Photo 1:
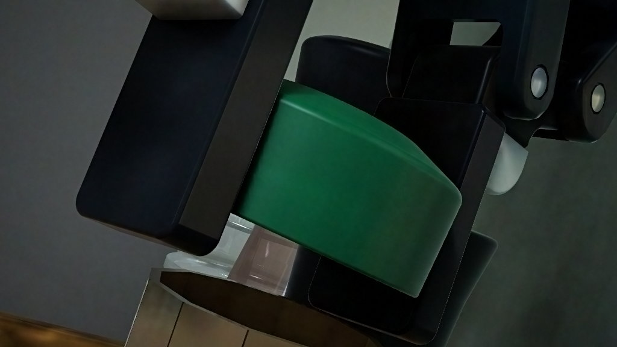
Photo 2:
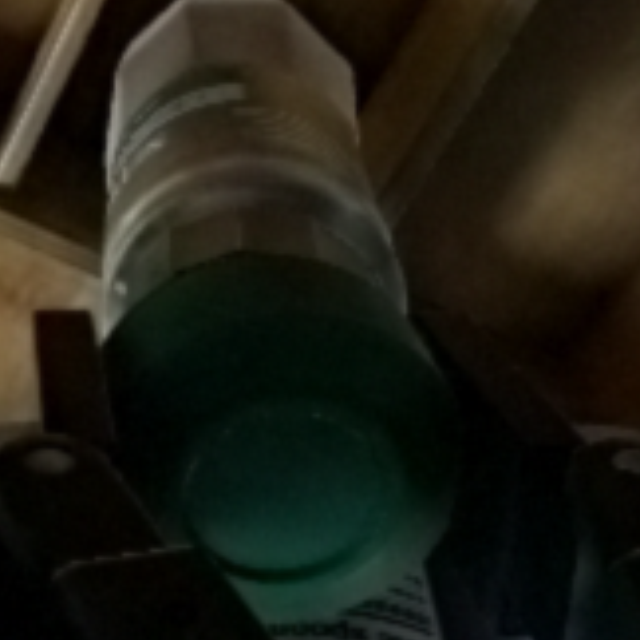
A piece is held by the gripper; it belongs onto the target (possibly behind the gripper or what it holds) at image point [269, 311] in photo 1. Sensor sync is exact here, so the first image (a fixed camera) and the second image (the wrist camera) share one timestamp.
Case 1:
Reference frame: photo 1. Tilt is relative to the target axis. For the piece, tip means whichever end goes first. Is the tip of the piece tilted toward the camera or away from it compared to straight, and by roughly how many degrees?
Toward the camera, 4°
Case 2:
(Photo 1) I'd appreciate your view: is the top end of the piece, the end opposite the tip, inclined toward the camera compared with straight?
No
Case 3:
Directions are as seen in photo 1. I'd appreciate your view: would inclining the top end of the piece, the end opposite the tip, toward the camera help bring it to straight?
Yes
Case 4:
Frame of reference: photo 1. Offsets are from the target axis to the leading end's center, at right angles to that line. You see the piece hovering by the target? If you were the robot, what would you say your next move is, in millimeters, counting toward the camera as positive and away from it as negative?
+0.9 mm
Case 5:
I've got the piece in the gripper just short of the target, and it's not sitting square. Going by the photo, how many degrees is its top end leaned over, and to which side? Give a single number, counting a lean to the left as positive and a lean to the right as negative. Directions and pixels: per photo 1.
-6°
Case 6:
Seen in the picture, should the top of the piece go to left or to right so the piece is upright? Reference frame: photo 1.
left
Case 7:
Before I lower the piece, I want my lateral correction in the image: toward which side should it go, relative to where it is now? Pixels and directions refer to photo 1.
The right.
